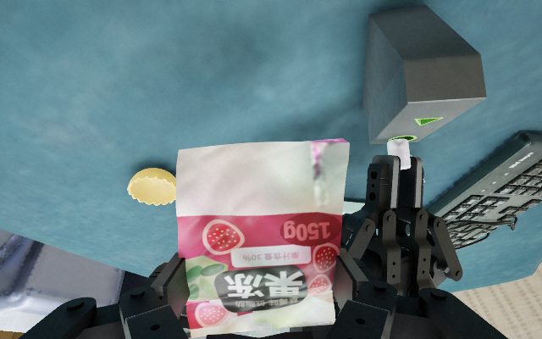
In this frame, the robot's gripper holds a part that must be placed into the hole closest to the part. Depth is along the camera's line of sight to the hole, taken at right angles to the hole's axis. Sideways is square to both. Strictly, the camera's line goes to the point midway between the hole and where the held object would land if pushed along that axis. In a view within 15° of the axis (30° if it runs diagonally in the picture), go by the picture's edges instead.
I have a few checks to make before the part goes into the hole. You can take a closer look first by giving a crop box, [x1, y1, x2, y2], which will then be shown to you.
[360, 90, 460, 190]
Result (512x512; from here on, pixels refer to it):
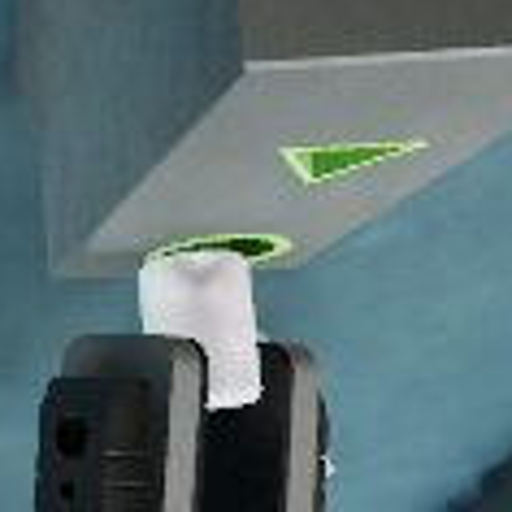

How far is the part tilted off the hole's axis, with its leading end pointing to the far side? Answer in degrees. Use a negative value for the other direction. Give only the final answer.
1

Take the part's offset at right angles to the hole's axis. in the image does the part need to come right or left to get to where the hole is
right

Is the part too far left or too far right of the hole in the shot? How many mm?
Left, 4 mm
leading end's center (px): (191, 262)
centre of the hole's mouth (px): (216, 252)
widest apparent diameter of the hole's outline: 117 px
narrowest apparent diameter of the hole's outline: 24 px
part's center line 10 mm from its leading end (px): (198, 328)
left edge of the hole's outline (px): (159, 259)
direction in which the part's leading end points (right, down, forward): [-0.02, -0.98, 0.18]
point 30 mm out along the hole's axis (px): (235, 454)
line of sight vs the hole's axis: 77°
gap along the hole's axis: 1 mm
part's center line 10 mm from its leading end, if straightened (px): (197, 328)
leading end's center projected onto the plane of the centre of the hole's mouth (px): (190, 253)
